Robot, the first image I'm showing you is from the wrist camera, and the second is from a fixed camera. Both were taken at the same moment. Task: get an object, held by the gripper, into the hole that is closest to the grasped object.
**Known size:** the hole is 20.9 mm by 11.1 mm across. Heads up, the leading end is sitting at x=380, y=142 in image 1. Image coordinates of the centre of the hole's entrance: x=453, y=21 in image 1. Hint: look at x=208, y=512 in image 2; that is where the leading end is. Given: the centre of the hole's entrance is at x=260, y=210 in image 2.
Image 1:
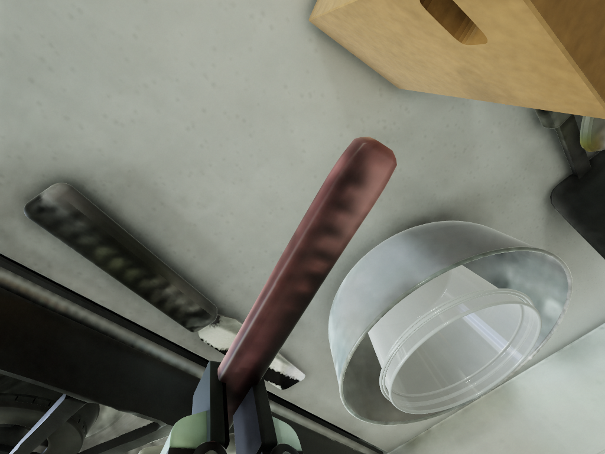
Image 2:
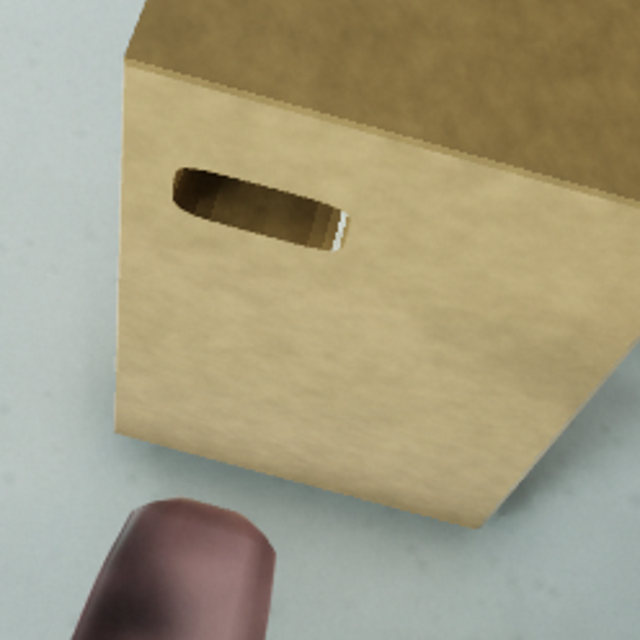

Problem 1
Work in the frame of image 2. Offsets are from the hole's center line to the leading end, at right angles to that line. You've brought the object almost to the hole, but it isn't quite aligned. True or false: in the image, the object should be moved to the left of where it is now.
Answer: True
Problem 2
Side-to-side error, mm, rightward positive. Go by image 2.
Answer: 3.7 mm
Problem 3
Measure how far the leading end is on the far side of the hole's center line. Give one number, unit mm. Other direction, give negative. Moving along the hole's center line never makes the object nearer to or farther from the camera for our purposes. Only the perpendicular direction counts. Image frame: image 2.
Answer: 5.0
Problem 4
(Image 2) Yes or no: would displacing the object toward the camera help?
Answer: Yes
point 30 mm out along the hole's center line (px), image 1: x=388, y=129
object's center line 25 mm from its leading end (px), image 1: x=340, y=208
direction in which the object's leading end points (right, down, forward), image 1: [0.47, -0.82, -0.33]
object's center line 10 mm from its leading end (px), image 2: x=181, y=604
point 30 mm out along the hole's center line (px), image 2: x=188, y=450
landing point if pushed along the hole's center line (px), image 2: x=285, y=239
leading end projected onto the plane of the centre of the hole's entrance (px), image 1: x=448, y=31
